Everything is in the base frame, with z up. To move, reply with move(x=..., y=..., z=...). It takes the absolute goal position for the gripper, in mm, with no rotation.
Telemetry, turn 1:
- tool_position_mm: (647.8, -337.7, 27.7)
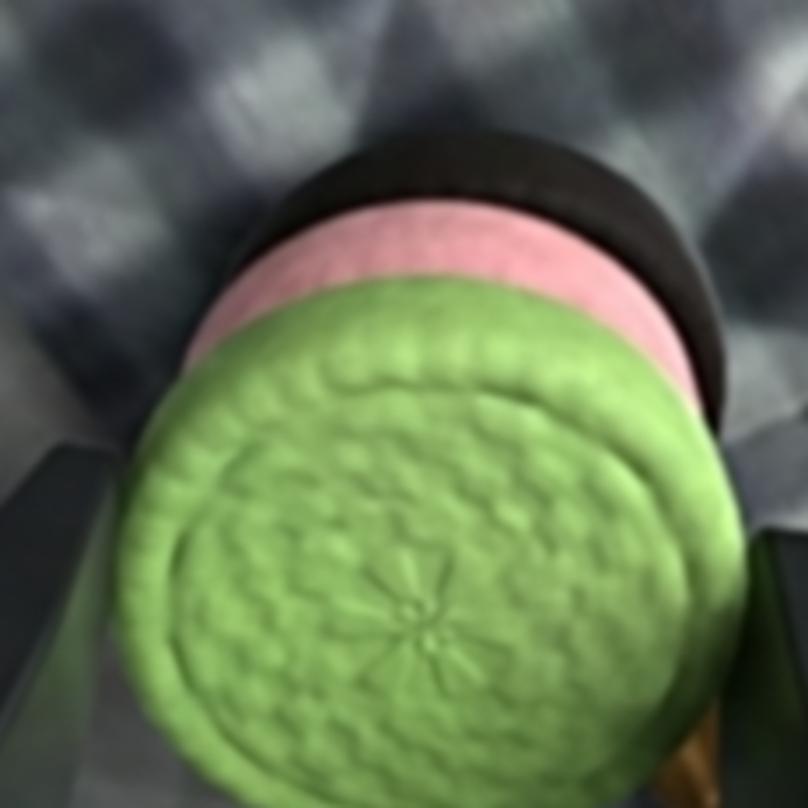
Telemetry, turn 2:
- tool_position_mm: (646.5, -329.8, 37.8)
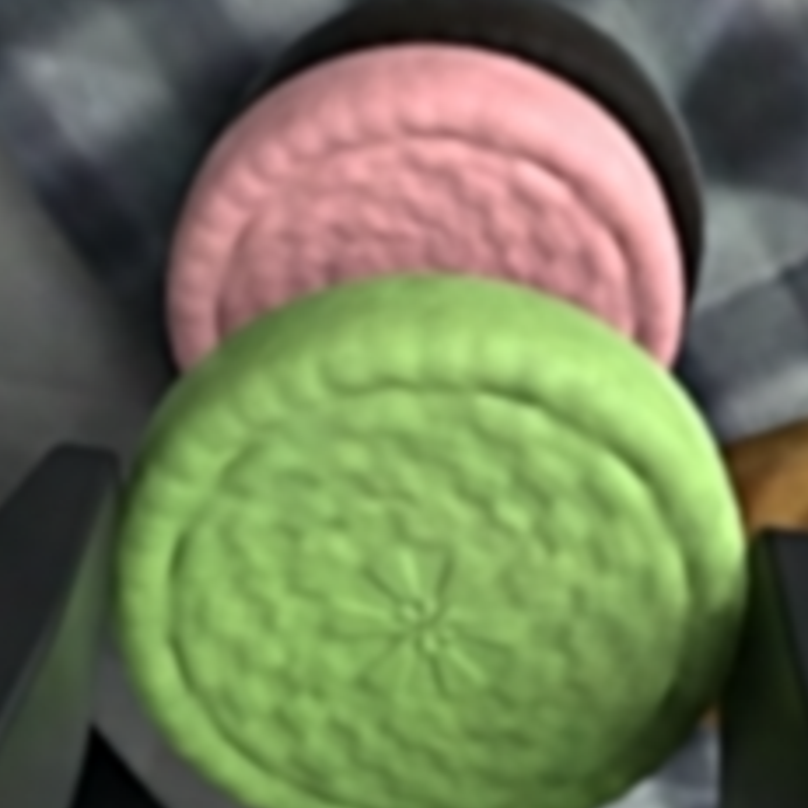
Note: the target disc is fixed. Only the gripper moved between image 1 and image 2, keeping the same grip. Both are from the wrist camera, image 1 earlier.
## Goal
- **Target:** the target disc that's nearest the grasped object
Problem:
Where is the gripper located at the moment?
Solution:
(646.5, -329.8, 37.8)
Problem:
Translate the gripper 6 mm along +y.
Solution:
move(x=646.5, y=-323.8, z=37.8)
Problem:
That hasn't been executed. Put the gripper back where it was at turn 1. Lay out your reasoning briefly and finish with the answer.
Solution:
Now at (646.5, -329.8, 37.8)
Move by (1.3, -7.9, -10.1)
x: 646.5 + 1.3 = 647.8
y: -329.8 - 7.9 = -337.7
z: 37.8 - 10.1 = 27.7
Final answer: move(x=647.8, y=-337.7, z=27.7)
